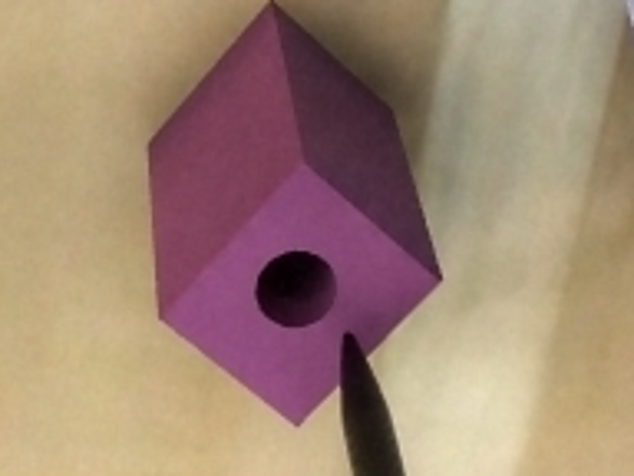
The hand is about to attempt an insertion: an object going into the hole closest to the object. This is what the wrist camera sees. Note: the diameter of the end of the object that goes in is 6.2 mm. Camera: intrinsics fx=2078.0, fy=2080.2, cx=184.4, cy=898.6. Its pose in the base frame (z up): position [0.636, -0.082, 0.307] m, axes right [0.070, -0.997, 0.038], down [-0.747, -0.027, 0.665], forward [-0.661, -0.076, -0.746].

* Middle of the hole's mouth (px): [296, 289]
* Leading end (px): [348, 337]
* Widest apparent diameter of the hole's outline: 82 px
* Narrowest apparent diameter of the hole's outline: 76 px
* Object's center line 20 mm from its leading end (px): [365, 416]
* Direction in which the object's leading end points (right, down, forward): [-0.05, -0.68, 0.73]
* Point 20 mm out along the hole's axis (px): [309, 363]

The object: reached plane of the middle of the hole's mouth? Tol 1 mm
Yes
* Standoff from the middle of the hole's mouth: 0.5 mm
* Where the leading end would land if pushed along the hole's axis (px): [347, 335]

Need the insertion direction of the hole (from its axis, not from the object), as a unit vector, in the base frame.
[0.00, 0.00, -1.00]

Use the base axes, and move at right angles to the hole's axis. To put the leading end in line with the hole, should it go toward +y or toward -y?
+y

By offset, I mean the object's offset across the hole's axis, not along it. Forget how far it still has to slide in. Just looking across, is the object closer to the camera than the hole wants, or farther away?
farther away

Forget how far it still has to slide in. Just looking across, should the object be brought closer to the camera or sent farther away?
closer

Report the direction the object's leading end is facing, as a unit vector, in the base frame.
[0.02, 0.01, -1.00]
